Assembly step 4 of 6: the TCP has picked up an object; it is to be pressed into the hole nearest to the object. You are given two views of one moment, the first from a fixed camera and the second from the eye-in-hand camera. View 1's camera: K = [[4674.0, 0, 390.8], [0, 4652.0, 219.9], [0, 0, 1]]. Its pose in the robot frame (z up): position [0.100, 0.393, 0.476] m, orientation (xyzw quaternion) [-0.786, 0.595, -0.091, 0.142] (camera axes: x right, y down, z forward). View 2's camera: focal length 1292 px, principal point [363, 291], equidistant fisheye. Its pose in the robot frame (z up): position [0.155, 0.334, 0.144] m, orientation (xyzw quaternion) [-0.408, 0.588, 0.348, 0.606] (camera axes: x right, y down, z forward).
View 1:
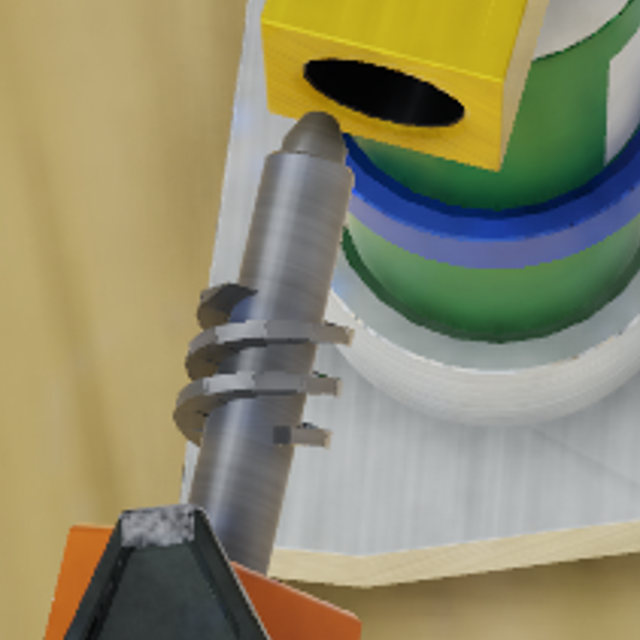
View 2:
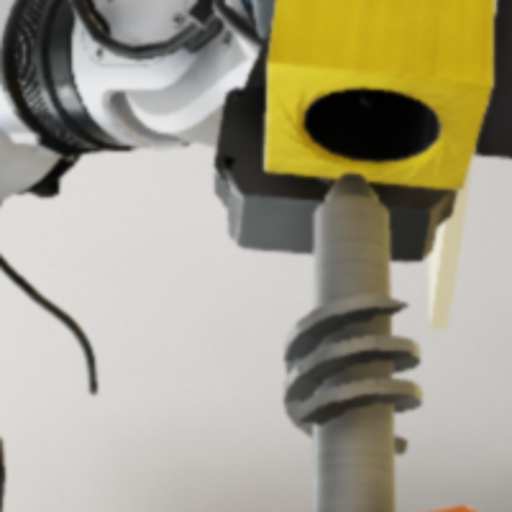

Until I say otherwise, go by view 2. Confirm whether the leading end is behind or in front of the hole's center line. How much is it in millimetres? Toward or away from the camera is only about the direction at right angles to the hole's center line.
Behind, 3.8 mm

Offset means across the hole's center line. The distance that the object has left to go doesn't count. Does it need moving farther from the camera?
No.

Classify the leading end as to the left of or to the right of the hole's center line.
Left

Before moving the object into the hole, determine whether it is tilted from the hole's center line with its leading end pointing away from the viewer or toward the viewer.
Away

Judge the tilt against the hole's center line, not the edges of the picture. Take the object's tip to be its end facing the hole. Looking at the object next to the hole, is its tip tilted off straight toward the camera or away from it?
Its tip is tilted off away from the camera.
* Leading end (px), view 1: [321, 114]
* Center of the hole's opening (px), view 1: [382, 97]
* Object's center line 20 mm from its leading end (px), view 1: [266, 364]
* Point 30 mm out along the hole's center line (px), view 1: [271, 460]
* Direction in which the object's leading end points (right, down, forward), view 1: [0.21, -0.95, 0.25]
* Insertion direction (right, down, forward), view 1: [0.27, -0.91, 0.30]
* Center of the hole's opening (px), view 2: [370, 130]
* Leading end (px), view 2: [351, 178]
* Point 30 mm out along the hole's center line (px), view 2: [351, 434]
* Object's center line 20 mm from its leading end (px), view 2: [352, 368]
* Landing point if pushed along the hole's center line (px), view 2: [353, 150]
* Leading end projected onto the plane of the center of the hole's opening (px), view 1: [333, 78]

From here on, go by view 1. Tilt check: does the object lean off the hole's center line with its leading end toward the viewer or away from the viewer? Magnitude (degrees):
Toward, 3 degrees

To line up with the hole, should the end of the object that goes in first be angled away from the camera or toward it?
away
